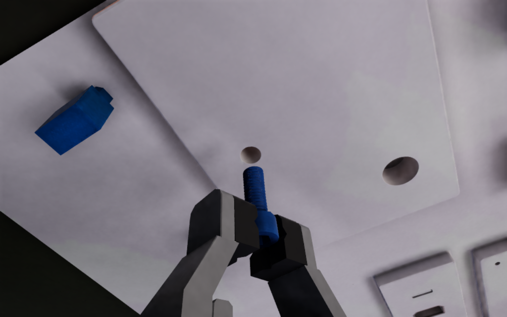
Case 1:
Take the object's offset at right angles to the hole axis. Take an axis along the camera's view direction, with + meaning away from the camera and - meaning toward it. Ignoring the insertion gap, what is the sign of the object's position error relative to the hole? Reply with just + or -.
-
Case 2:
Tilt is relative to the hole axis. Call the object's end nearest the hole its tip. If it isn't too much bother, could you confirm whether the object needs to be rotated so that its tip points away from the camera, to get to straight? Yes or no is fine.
Yes
